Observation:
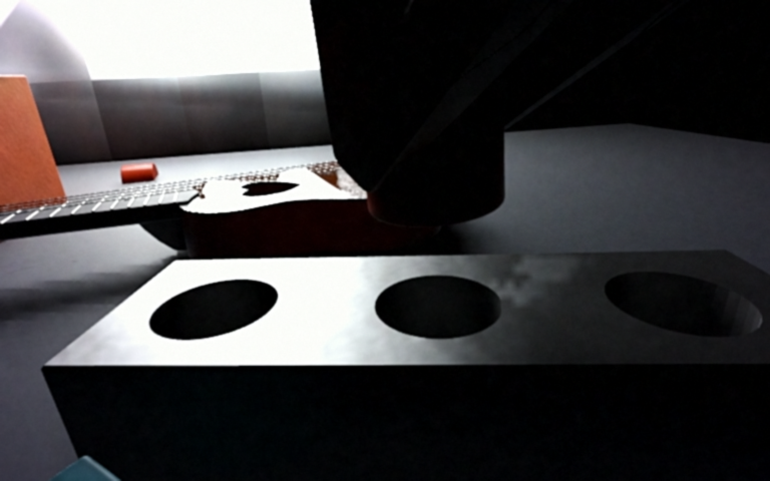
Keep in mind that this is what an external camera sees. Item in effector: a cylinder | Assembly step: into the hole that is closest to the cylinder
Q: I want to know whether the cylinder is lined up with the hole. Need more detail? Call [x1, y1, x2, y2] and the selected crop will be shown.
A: [320, 120, 630, 430]
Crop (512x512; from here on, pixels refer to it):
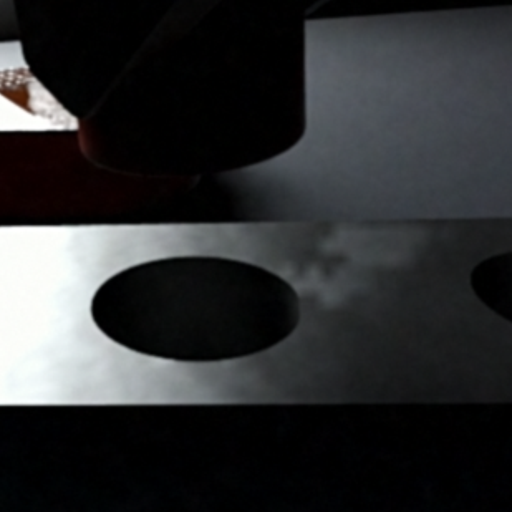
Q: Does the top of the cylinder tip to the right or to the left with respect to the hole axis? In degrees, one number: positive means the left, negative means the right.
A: 4
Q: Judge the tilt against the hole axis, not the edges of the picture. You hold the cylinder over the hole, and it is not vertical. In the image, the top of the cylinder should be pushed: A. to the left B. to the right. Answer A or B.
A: B
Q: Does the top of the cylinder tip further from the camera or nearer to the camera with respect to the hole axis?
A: Nearer
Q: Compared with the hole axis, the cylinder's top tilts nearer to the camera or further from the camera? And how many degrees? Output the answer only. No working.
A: Nearer, 2°
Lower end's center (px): (191, 138)
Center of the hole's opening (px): (194, 301)
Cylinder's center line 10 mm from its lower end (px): (185, 63)
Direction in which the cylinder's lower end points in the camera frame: [0.12, 0.92, 0.38]
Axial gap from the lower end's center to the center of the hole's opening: 23.9 mm
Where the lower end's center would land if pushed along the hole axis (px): (192, 299)
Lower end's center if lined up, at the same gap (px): (193, 140)
